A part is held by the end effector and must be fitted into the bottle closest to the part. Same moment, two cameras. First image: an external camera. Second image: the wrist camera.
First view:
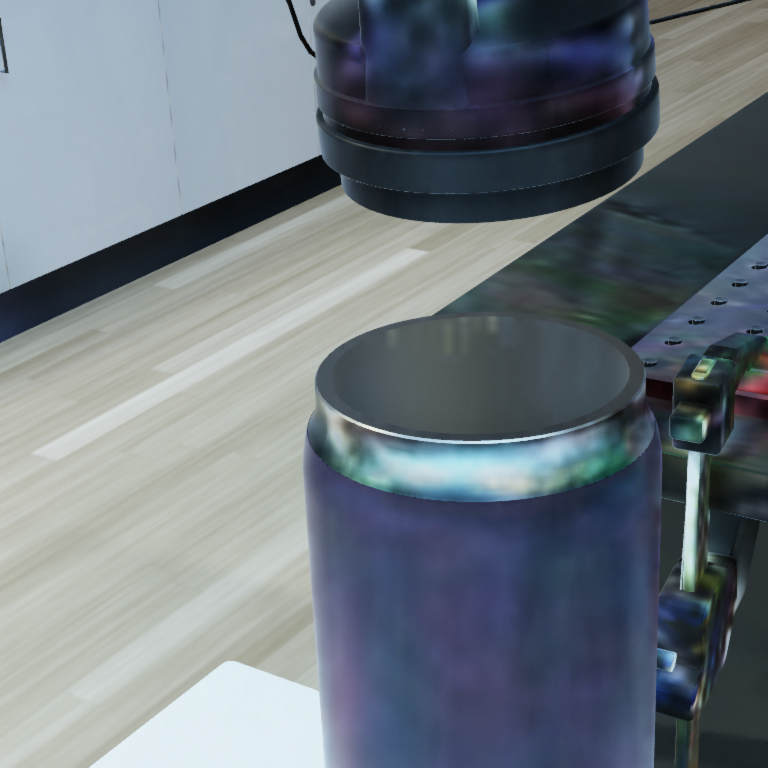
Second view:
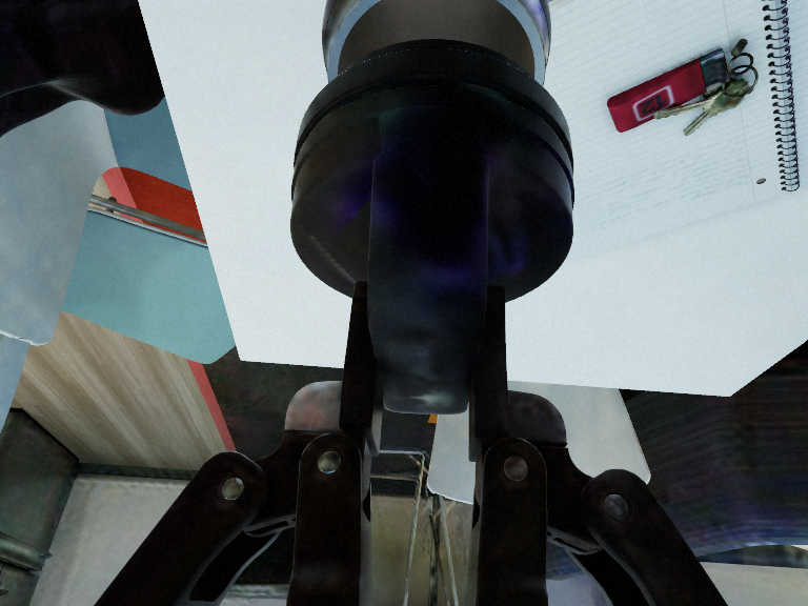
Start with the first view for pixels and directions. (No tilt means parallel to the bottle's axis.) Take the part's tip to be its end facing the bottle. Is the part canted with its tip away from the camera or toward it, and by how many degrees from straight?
Tip away from the camera, 5°
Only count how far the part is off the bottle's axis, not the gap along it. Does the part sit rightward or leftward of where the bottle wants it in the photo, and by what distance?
Rightward, 3.8 mm
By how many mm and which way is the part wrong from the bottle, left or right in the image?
3.8 mm right
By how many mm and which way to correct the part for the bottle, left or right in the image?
3.8 mm left
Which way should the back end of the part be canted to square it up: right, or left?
It should be canted right.
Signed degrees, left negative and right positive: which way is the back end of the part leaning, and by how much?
-3°
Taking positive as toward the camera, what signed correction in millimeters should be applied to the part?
+11.5 mm
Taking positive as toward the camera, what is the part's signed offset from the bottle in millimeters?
-11.5 mm
